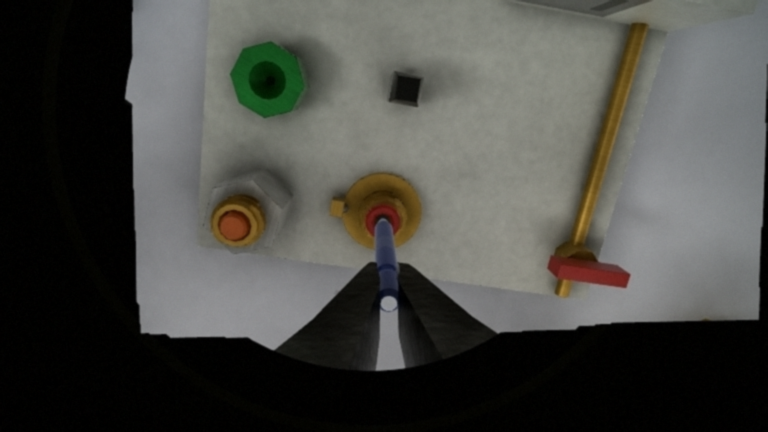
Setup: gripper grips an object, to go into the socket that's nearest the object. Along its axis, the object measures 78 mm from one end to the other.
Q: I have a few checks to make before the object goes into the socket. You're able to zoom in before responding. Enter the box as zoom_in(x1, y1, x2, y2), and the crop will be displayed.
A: zoom_in(330, 160, 430, 260)
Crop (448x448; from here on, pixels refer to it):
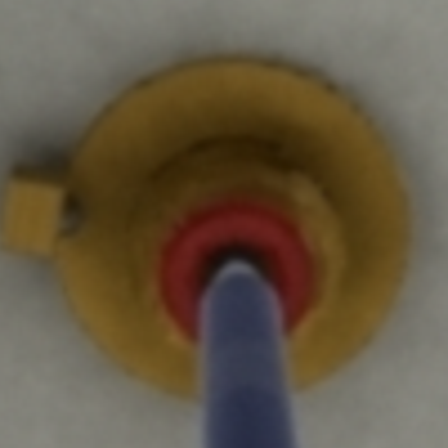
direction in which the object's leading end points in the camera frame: [-0.02, -0.29, 0.96]
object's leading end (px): (237, 276)
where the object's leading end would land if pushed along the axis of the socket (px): (231, 220)
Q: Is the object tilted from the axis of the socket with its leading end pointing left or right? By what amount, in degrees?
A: 1° right
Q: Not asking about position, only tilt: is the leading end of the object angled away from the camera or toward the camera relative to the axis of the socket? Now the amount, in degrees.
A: 1° toward
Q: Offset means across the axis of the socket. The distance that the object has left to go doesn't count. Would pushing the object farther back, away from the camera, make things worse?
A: No
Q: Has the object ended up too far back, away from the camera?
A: No
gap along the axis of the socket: 22.8 mm
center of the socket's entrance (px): (237, 281)
